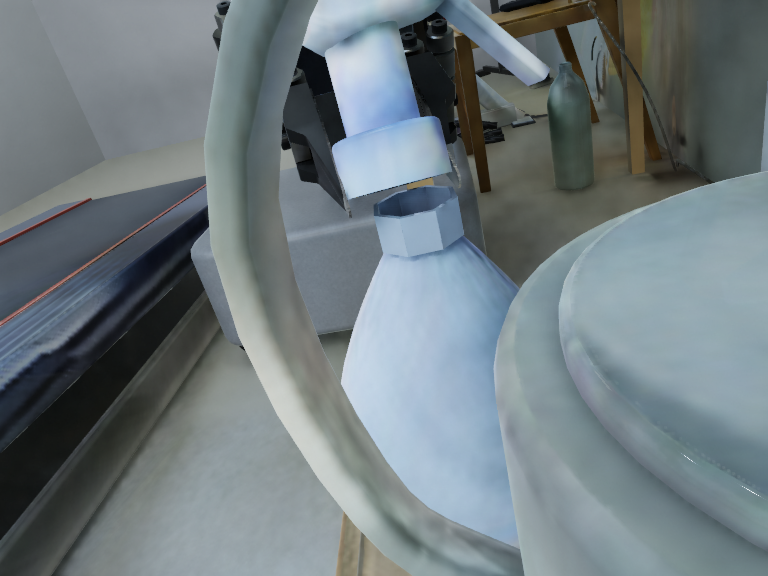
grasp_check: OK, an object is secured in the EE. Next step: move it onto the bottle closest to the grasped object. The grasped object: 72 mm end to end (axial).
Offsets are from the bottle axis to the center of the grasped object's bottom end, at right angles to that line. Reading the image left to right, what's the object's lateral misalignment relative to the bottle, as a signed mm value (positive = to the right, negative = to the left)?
-3.5 mm
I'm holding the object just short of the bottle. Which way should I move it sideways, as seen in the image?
Right.
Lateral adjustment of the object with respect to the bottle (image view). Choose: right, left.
Right
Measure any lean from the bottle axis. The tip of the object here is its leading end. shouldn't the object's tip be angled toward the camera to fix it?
no
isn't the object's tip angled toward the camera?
yes
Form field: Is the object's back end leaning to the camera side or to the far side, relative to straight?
The back end leans 17° to the far side.
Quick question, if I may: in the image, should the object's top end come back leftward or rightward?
It should come back 2° rightward.
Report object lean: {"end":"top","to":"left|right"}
{"end":"top","to":"left"}
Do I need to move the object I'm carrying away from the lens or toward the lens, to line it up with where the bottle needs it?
I need to move it away from the lens.
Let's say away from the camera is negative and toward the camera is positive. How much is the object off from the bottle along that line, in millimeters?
+2.7 mm
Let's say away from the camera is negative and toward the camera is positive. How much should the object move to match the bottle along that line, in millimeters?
-2.7 mm
